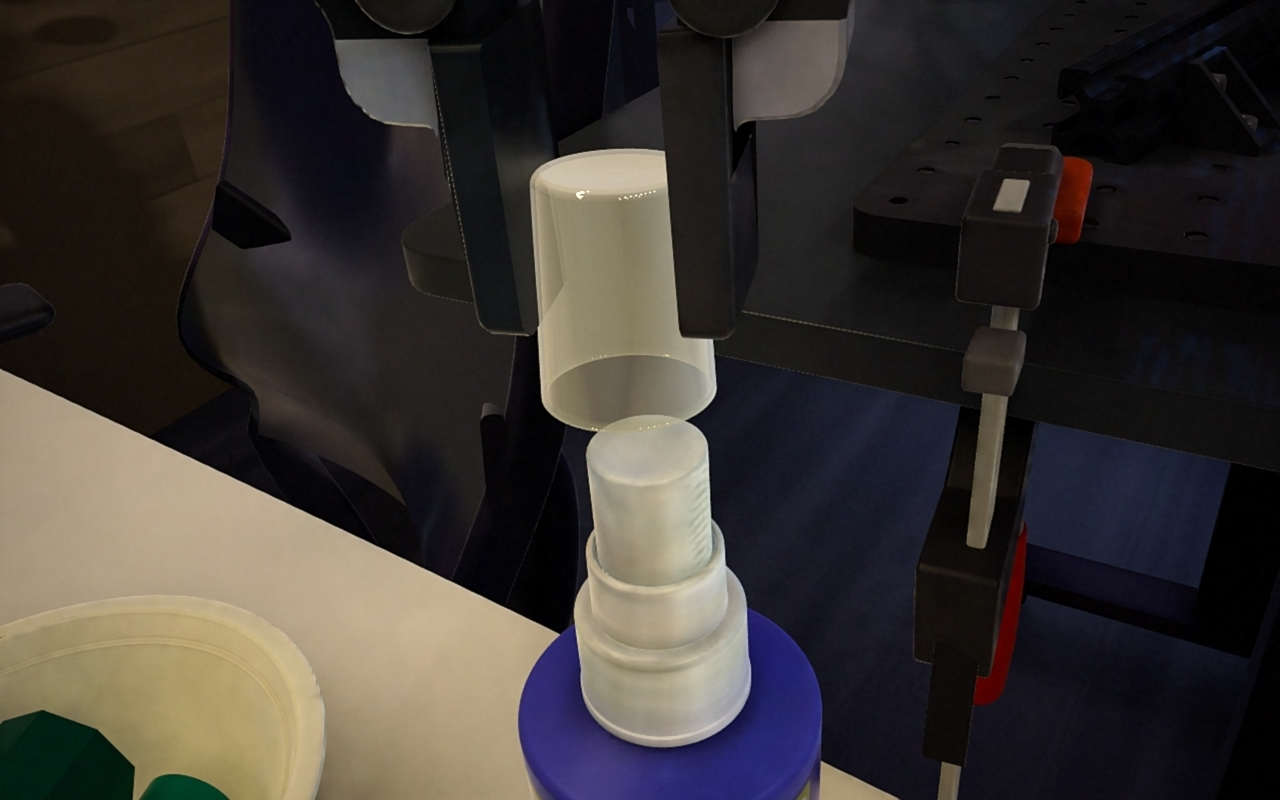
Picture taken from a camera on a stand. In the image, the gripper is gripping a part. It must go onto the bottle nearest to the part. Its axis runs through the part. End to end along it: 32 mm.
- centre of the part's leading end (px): (629, 390)
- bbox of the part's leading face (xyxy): [542, 353, 716, 433]
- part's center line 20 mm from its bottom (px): (620, 255)
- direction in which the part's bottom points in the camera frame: [0.05, 0.88, 0.46]
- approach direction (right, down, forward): [0.08, 0.84, 0.53]
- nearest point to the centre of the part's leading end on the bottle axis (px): (642, 403)

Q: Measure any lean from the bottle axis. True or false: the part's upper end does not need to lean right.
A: true

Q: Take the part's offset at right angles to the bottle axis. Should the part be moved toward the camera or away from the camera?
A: toward the camera

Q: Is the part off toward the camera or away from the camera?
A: away from the camera

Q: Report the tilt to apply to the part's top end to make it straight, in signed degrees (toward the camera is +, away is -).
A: +4.7°
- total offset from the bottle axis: 4 mm
